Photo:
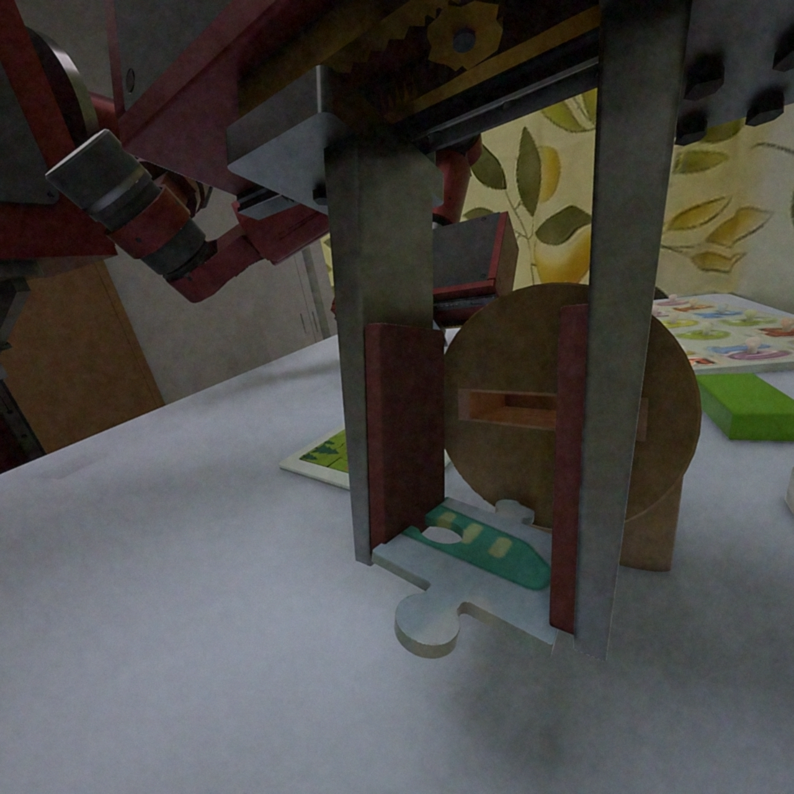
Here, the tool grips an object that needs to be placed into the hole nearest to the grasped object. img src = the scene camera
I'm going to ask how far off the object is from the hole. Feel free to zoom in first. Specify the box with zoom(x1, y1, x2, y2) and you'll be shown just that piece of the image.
zoom(330, 290, 770, 730)
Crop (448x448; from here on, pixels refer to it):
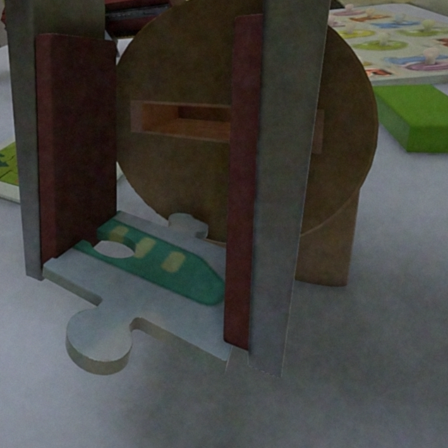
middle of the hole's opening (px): (211, 122)
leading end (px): (192, 219)
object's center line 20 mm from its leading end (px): (163, 256)
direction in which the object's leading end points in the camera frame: [0.56, -0.08, 0.82]
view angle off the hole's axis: 19°
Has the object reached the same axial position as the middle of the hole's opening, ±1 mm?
yes
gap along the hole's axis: 0.4 mm
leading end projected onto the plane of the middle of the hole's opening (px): (193, 218)
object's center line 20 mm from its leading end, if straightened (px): (154, 257)
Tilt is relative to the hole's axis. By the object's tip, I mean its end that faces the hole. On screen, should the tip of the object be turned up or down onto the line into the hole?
up
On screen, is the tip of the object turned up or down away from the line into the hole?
down
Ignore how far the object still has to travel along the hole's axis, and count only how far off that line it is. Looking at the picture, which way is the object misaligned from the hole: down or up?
Down
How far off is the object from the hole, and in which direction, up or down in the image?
23.1 mm down
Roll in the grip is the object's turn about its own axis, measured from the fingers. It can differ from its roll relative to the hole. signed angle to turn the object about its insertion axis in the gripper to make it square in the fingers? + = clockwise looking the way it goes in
-7°
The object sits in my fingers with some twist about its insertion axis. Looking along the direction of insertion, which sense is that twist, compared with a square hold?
Clockwise
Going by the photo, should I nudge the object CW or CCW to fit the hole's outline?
Nudge it 7° CCW.
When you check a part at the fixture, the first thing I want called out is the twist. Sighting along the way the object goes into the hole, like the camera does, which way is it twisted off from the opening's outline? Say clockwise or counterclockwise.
clockwise
